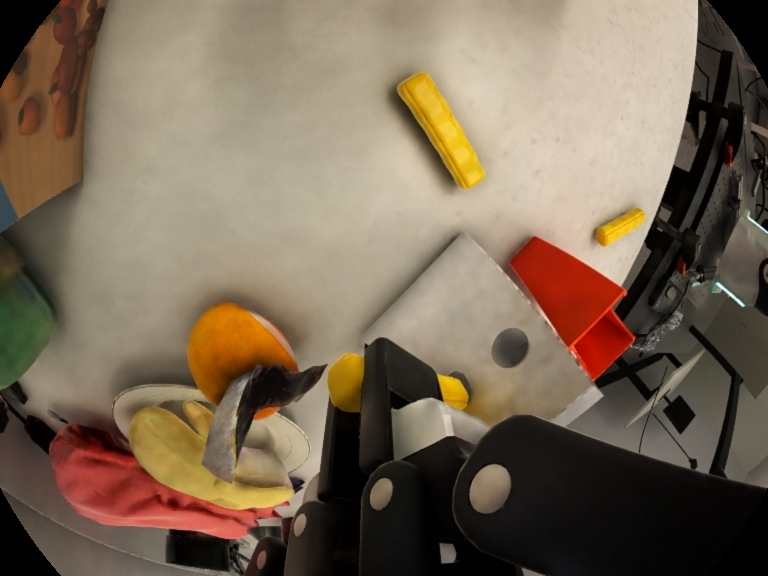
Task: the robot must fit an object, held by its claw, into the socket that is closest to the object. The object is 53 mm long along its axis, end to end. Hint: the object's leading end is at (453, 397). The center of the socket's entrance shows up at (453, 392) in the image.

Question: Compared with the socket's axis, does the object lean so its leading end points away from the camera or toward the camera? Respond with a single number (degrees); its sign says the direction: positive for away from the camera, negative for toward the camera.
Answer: +6.8
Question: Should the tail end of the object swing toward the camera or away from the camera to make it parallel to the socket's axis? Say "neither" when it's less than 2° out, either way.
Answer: away
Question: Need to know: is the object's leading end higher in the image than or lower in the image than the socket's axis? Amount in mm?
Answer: 1 mm lower
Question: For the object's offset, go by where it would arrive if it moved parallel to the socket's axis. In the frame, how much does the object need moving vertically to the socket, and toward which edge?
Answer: 1 mm, toward the top edge
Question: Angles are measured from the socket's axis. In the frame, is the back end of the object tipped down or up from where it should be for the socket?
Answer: down
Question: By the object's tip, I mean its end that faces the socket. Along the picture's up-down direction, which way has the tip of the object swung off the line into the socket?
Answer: Upward
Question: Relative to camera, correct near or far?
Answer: Far
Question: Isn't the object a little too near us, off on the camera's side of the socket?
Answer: Yes
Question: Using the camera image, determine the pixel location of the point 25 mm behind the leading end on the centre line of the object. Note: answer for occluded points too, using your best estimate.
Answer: (411, 391)
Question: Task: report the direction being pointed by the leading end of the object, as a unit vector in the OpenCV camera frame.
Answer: [0.69, 0.34, 0.64]
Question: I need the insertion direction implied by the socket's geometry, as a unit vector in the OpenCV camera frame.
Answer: [0.73, 0.43, 0.53]
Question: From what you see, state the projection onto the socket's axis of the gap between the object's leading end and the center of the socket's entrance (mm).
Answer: 1
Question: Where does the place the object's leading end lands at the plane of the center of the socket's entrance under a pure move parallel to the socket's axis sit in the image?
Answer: (455, 397)
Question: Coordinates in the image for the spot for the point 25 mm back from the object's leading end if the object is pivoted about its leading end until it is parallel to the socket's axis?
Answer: (407, 382)
